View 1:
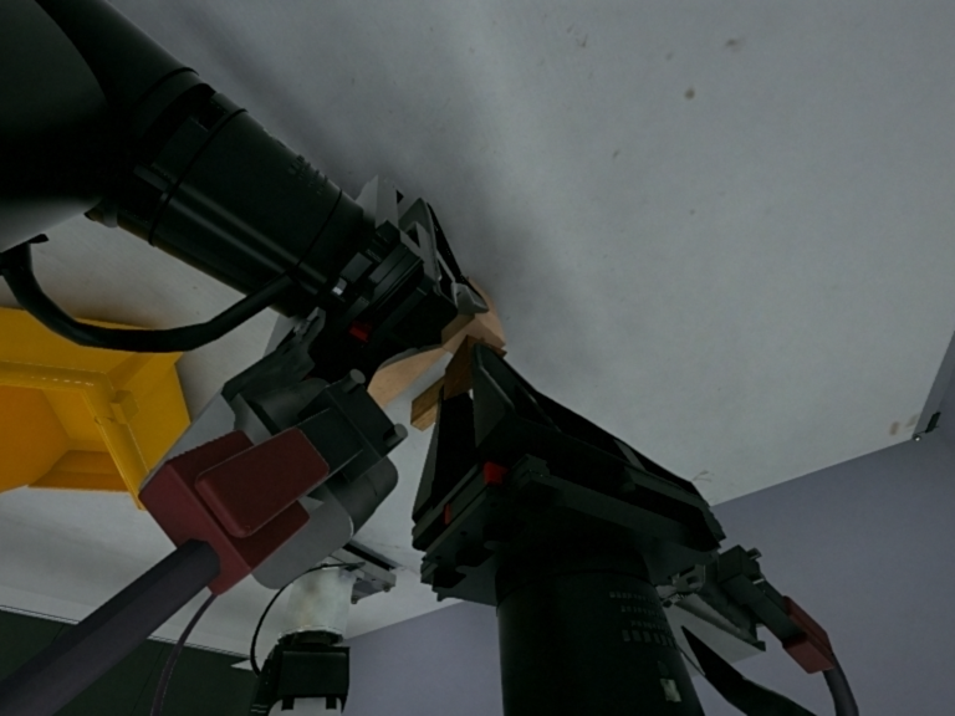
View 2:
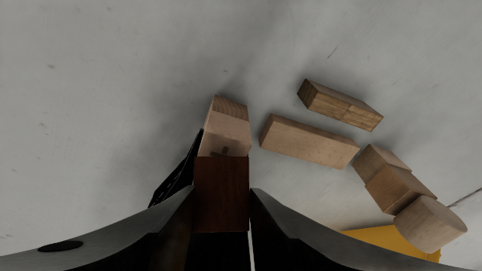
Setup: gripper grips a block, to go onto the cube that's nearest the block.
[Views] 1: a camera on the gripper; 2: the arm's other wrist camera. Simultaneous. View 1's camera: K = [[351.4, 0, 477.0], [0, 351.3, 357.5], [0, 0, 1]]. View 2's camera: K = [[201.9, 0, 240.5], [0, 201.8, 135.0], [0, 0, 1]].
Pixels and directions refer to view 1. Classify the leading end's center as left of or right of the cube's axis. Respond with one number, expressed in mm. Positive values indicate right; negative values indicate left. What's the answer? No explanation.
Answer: -0.7
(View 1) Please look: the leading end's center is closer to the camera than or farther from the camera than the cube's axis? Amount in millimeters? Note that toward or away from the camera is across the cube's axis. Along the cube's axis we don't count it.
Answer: Closer, 0.2 mm
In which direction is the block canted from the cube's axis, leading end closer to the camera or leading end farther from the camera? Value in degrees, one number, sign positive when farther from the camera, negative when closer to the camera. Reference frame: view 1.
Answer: 0.5
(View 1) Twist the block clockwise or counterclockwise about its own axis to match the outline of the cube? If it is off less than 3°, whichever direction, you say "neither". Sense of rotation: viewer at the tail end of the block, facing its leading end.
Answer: Clockwise
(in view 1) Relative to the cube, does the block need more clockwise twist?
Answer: Yes.
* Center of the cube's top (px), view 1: (474, 345)
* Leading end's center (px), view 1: (475, 360)
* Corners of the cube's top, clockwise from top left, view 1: (441, 347), (475, 317), (507, 344), (473, 371)
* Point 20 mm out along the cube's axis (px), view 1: (477, 365)
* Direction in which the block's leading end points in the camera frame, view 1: [-0.05, -0.61, 0.79]
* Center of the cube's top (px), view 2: (222, 156)
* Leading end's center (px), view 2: (222, 173)
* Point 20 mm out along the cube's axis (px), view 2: (221, 179)
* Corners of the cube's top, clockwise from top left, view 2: (205, 131), (253, 145), (236, 178), (193, 167)
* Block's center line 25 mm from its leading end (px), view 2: (221, 211)
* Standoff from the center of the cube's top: 14.8 mm
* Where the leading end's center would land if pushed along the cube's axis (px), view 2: (222, 157)
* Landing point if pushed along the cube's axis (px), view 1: (473, 345)
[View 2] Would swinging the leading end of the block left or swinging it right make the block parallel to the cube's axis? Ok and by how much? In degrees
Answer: Right, 1.4°
